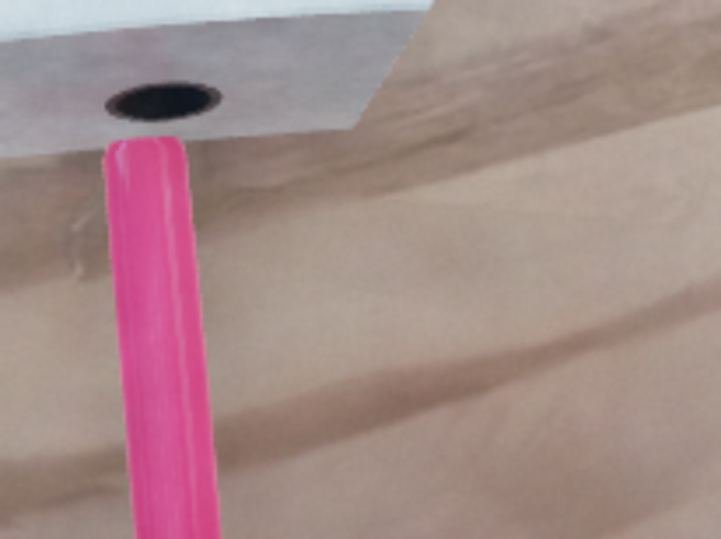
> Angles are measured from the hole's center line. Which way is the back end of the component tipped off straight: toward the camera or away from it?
The back end is tipped away from the camera.
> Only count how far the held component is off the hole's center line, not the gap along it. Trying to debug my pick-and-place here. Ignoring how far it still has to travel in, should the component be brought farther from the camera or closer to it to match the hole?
Farther
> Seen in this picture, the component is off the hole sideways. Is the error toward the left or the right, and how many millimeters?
Toward the left, 3 mm
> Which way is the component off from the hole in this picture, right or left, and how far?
Left, 3 mm
